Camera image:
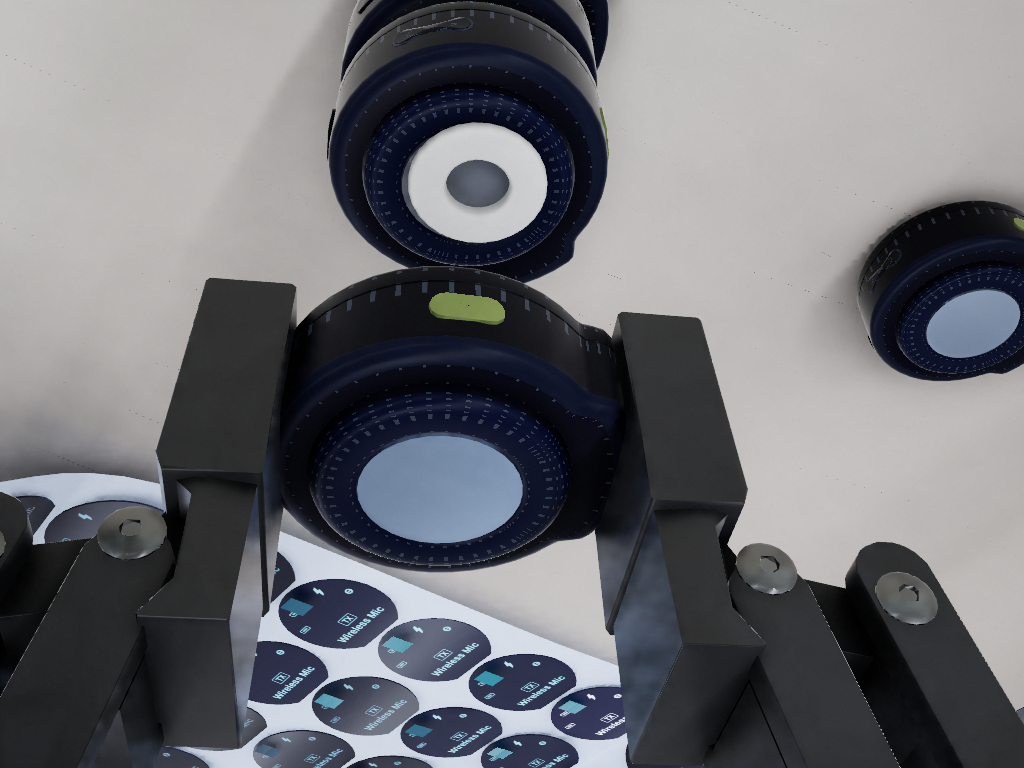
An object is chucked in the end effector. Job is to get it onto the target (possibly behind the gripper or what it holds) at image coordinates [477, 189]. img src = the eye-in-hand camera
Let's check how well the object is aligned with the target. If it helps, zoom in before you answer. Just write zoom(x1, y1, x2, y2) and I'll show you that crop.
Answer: zoom(120, 0, 700, 580)
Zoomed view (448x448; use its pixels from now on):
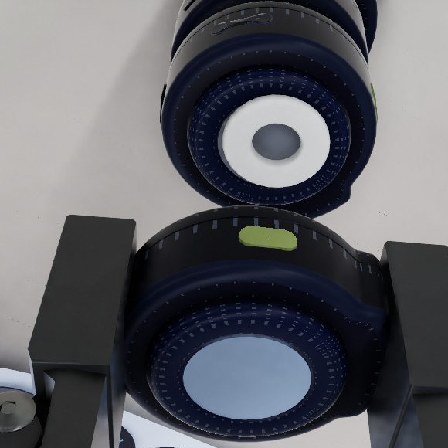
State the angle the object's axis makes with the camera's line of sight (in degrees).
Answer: 44.6°
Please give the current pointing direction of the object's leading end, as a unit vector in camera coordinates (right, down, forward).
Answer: [-0.04, -0.70, 0.71]
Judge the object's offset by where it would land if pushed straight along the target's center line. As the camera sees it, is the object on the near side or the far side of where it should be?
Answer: the far side
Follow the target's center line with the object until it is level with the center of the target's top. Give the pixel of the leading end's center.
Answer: (258, 183)
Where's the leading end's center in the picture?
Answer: (255, 301)
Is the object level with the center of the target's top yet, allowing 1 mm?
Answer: no
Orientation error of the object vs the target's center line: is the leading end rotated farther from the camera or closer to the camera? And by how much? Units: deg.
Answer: farther, 0.5°
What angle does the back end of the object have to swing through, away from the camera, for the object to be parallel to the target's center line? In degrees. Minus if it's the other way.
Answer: 0.5
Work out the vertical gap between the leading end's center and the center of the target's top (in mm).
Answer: 23 mm
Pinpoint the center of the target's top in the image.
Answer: (276, 146)
